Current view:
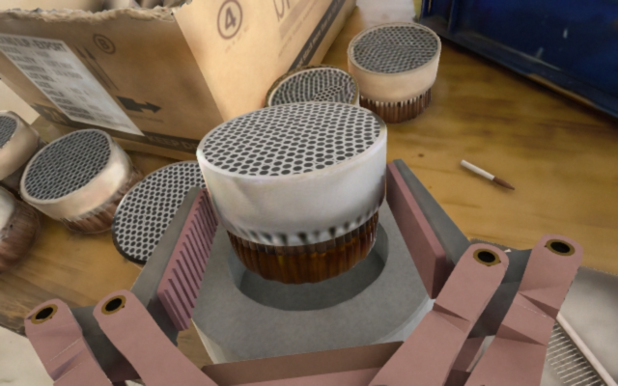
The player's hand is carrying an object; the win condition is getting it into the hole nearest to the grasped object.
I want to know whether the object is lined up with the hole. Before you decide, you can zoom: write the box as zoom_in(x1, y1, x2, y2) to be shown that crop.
zoom_in(90, 46, 430, 386)
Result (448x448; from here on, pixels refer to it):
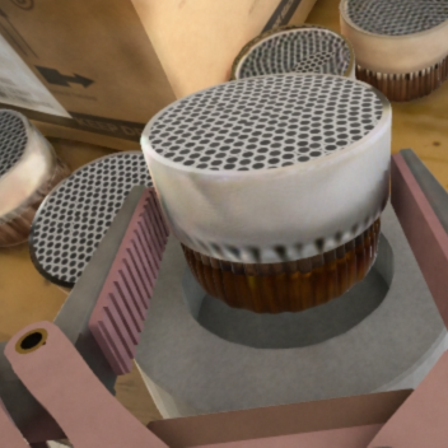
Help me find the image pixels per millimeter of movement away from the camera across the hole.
1.7
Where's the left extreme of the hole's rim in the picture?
(181, 279)
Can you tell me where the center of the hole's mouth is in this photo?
(286, 261)
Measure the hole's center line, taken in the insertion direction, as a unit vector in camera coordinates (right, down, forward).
[0.12, 0.84, 0.53]
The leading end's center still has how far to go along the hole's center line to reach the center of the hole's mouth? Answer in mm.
2 mm
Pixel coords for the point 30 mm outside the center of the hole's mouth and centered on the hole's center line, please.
(276, 196)
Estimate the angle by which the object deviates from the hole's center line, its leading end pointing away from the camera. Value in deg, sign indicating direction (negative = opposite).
1
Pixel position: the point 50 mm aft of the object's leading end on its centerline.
(266, 130)
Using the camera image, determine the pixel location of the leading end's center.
(283, 243)
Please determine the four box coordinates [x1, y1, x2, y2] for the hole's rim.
[182, 202, 394, 348]
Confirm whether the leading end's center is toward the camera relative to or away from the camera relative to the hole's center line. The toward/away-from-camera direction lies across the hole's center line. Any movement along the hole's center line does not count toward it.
away
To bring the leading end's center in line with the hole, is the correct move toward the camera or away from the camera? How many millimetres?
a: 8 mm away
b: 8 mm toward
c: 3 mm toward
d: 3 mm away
b
